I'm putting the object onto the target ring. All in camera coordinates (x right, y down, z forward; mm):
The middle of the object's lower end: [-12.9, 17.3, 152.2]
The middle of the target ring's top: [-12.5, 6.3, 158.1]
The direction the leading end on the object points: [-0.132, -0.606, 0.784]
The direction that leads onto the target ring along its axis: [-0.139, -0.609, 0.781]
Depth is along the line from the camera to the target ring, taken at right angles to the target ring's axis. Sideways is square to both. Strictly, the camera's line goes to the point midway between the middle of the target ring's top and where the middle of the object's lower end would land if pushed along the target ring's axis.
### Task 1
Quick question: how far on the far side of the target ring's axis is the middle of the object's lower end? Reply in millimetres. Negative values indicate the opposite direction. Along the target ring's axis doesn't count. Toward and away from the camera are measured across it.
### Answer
4.9

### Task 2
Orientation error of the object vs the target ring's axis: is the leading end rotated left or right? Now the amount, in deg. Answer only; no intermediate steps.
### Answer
0 degrees

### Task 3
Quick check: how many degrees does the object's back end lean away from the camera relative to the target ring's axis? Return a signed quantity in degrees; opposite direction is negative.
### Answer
0

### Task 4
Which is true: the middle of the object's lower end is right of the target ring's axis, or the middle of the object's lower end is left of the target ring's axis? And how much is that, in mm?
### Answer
2.2 mm left
